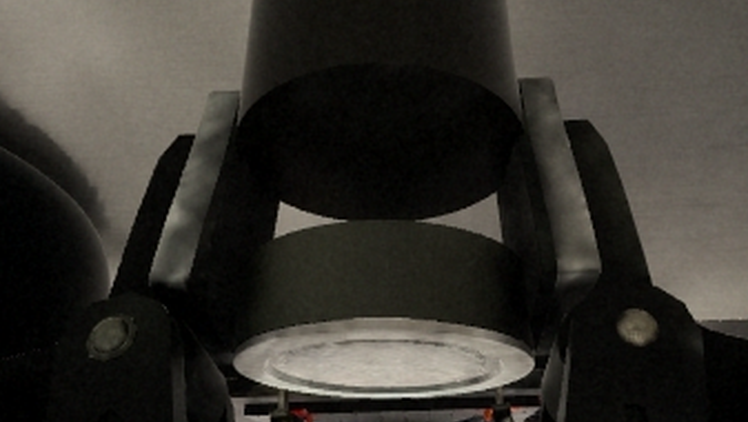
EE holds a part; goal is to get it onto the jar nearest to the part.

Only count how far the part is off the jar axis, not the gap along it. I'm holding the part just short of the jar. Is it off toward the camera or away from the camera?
It's off away from the camera.
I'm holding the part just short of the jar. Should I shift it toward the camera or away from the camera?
I should shift it toward the camera.
